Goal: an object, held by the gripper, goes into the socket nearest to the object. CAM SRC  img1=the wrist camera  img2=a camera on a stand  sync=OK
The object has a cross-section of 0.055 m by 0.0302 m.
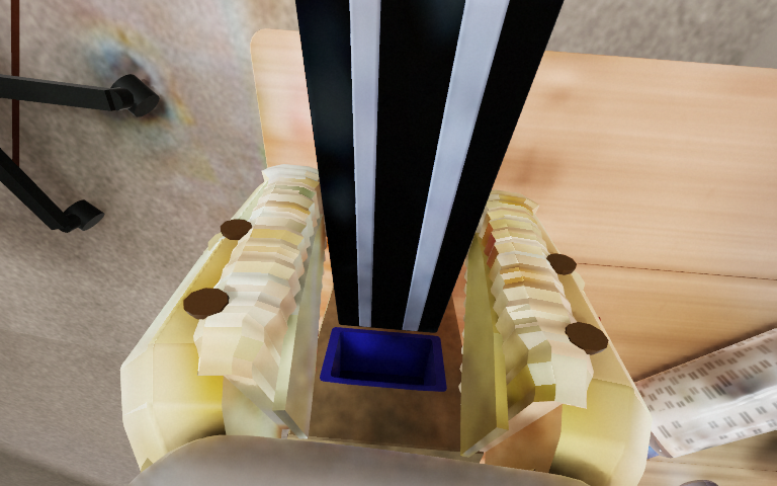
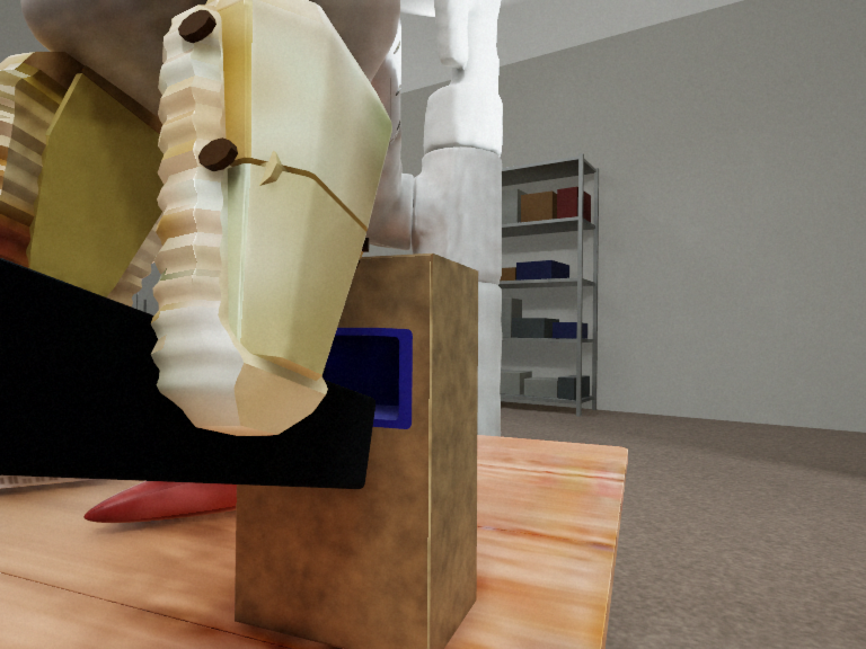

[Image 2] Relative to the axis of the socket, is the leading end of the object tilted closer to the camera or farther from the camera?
farther

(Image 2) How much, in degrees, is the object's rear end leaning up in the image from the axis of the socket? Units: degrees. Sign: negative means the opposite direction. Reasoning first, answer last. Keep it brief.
Leading end at (302, 436)
50 mm back along its center line: (197, 417)
If it were straight, that would be at (190, 468)
The difference has a component of 48.8 px up in the image
At about 3.79 px/mm, that's 48.8 / 3.79 = 12.9 mm
Its rear end leans asin(12.9 / 50) = 15° that way, so its leading end points down in the image
Answer: +15

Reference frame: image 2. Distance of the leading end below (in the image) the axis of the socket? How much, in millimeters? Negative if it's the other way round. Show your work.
Leading end at (302, 436), socket at (333, 375)
Gap along the axis ≈ 19.0 mm
Pushed straight in, it lands at (332, 428)
Its miss has a component of 51.8 px down in the image
Scale that way ≈ 2.63 px/mm
Offset = 51.8 / 2.63 = 19.7 mm
Answer: +19.7

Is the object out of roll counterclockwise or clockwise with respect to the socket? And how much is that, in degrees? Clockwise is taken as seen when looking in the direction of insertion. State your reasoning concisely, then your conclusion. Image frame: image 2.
Across its leading end, its midline runs from (295, 480) to (309, 394)
Matched to the socket, that would run from (295, 480) to (309, 394)
So it's rolled about 0°
Answer: 0 deg

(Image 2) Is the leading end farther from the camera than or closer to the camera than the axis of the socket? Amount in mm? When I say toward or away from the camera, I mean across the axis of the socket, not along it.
4.6 mm farther

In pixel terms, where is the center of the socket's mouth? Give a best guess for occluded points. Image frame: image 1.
(384, 356)

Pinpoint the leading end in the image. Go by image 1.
(389, 306)

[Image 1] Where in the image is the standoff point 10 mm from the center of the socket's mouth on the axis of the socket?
(386, 345)

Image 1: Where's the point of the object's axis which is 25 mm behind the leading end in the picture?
(392, 281)

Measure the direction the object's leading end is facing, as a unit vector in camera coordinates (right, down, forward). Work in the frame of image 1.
[-0.06, 0.67, 0.74]

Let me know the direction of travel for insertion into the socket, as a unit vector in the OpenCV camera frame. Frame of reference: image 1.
[-0.08, 0.84, 0.53]

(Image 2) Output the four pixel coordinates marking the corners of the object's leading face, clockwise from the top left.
(247, 391), (378, 398), (366, 489), (231, 472)

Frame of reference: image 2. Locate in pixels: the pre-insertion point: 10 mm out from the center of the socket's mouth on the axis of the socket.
(318, 377)

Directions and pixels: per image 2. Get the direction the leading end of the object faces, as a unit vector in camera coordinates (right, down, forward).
[0.35, 0.29, 0.89]

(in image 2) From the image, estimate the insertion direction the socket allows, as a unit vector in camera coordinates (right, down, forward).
[0.37, 0.02, 0.93]

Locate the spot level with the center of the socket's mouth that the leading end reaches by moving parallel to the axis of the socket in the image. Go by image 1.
(386, 329)
